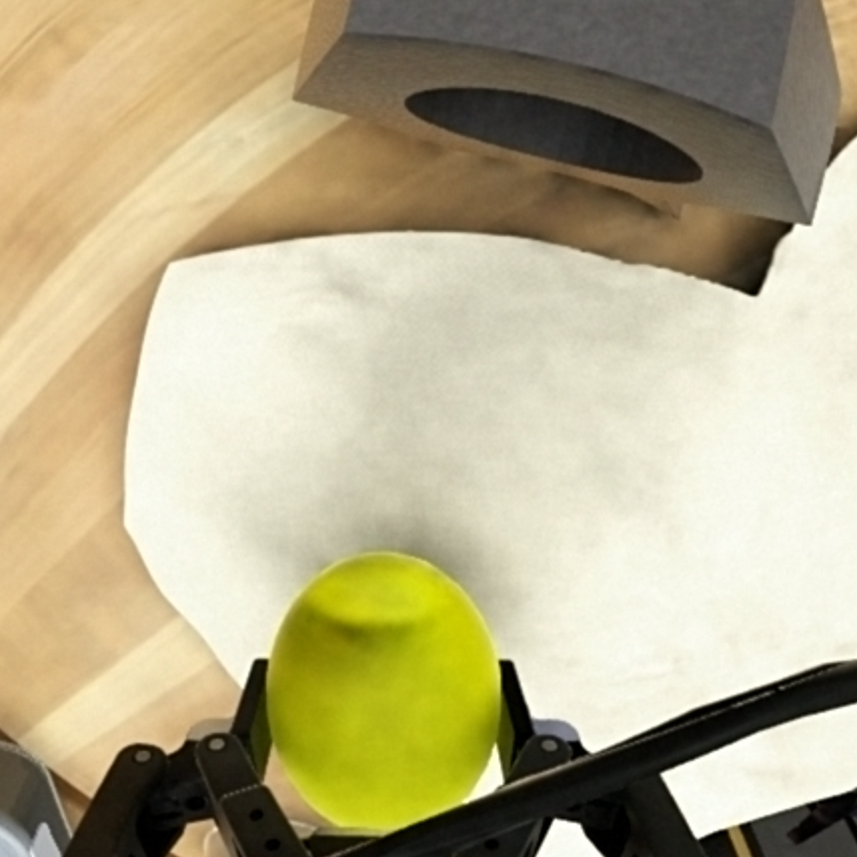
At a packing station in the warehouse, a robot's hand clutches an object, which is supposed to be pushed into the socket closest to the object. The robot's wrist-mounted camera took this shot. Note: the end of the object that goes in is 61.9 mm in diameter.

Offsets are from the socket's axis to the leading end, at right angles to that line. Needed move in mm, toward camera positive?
-7.4 mm
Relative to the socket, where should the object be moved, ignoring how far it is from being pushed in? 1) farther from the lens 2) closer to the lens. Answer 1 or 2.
1
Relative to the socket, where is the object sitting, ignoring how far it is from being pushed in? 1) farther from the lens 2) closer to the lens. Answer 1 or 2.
2
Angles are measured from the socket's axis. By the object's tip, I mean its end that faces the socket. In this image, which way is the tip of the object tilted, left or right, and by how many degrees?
Left, 9.4 degrees
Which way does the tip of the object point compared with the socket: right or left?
Left
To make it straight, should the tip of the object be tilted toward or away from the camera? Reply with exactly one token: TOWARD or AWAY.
AWAY
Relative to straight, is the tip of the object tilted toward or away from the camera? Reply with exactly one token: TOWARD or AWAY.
TOWARD
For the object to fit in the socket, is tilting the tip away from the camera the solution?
Yes
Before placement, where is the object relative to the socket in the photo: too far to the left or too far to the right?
It's too far to the left.
